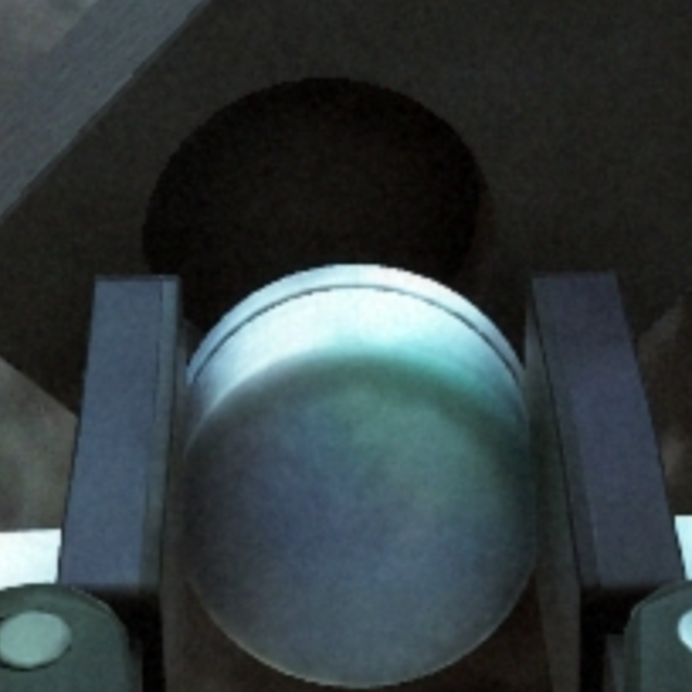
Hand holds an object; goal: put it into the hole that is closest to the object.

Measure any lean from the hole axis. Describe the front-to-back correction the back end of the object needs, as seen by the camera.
Leaning away from the camera
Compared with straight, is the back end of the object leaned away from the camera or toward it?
Toward the camera
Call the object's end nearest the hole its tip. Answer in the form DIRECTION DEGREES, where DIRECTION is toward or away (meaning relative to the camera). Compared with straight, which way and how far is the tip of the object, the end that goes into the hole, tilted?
away 7
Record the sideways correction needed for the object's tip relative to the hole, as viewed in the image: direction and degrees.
Left, 3°
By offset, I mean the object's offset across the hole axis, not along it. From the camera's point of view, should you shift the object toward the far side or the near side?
The near side
